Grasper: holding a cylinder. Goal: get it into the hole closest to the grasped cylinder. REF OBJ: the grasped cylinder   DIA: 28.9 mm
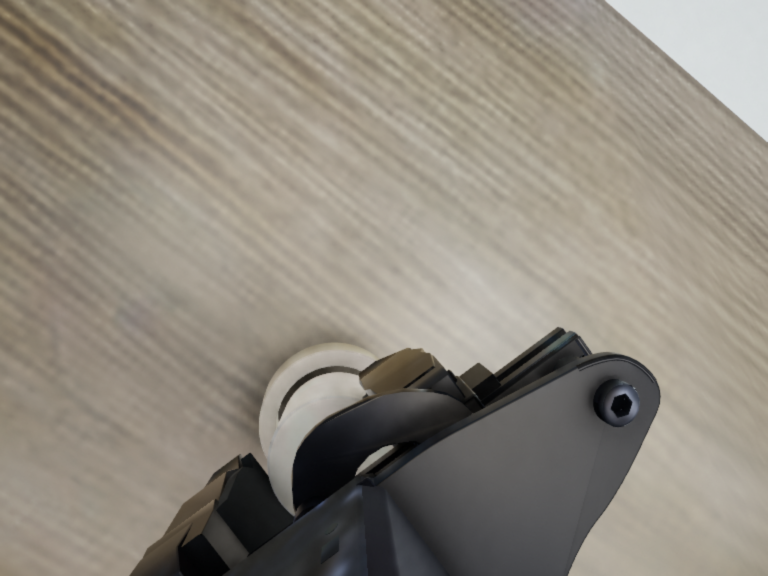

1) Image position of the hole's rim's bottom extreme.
(336, 484)
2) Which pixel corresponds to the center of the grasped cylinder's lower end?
(338, 428)
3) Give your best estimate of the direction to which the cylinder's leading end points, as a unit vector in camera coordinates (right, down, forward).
[-0.05, -0.04, 1.00]
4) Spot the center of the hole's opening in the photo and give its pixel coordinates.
(336, 425)
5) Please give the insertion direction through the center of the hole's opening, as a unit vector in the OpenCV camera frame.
[-0.13, -0.05, 0.99]
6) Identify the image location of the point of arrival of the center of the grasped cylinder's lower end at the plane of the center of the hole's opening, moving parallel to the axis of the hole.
(336, 418)
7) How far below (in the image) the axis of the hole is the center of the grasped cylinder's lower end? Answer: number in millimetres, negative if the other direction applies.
-2
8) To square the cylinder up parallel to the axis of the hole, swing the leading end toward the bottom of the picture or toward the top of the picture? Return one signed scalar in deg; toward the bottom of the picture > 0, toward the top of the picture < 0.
-1
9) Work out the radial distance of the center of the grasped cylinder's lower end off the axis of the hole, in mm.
2
